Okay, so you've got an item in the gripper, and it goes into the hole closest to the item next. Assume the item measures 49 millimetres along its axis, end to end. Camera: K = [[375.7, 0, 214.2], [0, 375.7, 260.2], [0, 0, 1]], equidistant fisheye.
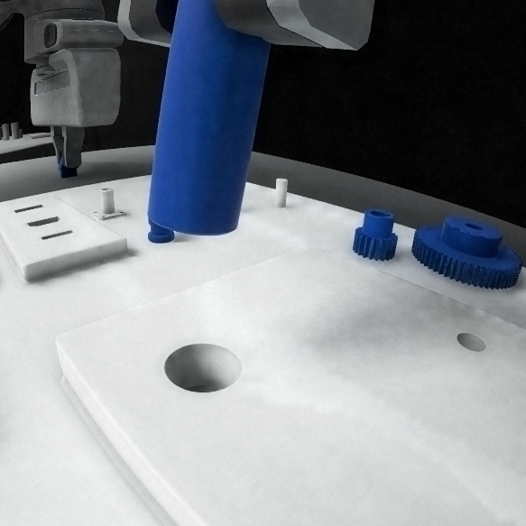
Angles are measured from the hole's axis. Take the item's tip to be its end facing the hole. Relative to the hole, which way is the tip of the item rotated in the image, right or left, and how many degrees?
Left, 8 degrees

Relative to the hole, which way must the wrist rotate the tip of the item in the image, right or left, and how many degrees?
Right, 8 degrees

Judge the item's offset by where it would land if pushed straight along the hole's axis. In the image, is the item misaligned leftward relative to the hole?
Yes

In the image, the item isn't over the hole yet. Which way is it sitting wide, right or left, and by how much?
Left, 2.0 mm

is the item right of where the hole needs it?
no
